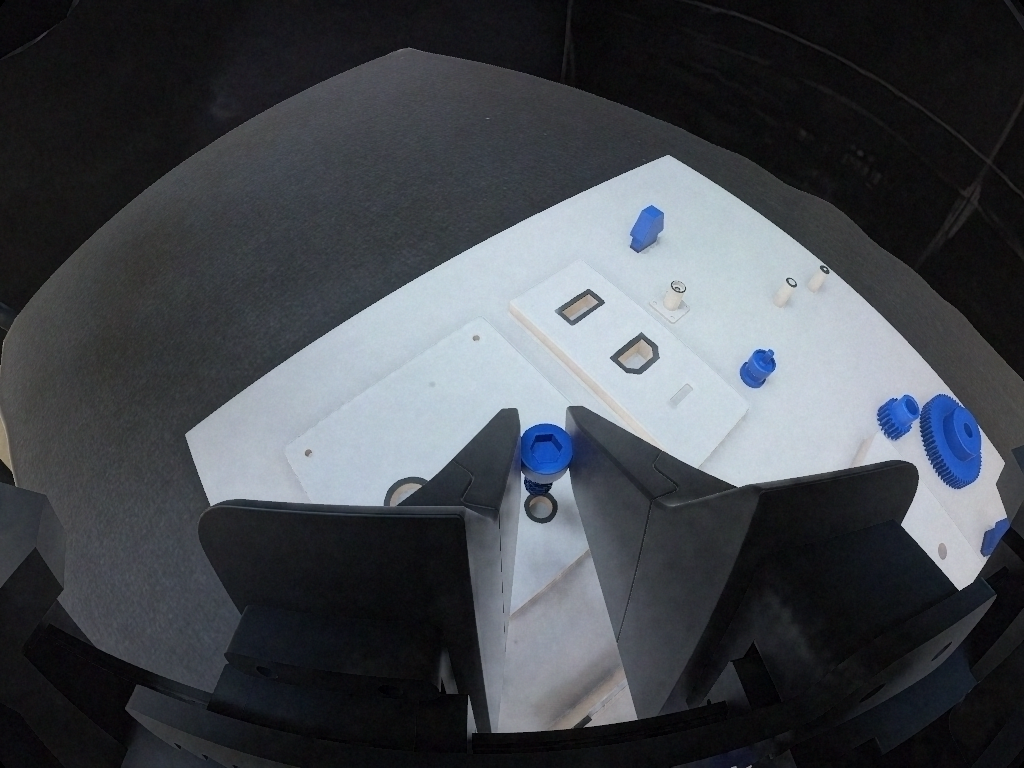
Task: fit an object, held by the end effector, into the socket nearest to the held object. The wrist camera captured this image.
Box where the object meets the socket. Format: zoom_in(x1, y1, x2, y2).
zoom_in(420, 410, 570, 560)
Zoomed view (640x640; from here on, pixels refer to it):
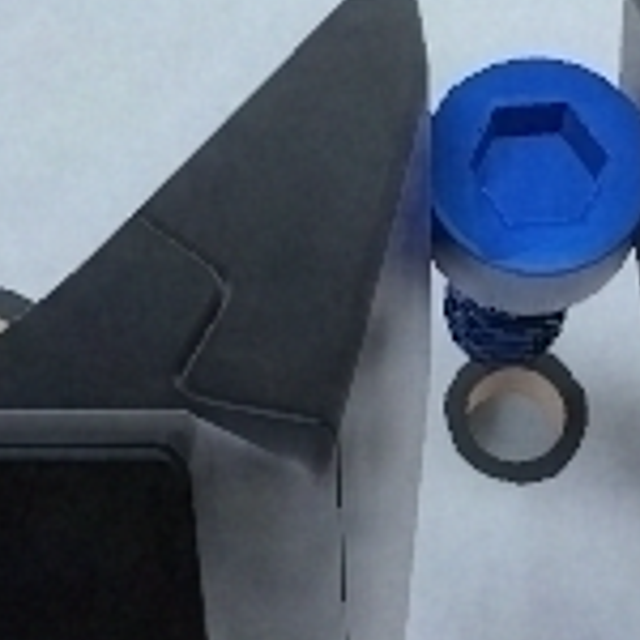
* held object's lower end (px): [503, 309]
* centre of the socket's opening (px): [516, 413]
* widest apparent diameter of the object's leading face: 122 px
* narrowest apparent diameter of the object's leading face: 115 px
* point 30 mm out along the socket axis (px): [546, 314]
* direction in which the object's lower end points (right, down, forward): [0.00, 0.49, 0.87]

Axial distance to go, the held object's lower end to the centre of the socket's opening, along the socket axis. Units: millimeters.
Unclear from nearly end-on: probably 25 to 42 mm. A look from the side would settle it.
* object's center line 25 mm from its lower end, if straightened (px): [533, 177]
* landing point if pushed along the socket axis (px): [473, 441]

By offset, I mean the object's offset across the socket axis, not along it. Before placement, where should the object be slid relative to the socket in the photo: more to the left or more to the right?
It should be slid more to the right.

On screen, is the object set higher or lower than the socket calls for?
lower

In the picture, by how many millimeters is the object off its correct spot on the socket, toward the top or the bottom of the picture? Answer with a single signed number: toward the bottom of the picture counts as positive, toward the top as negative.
+3 mm
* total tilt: 1 degree
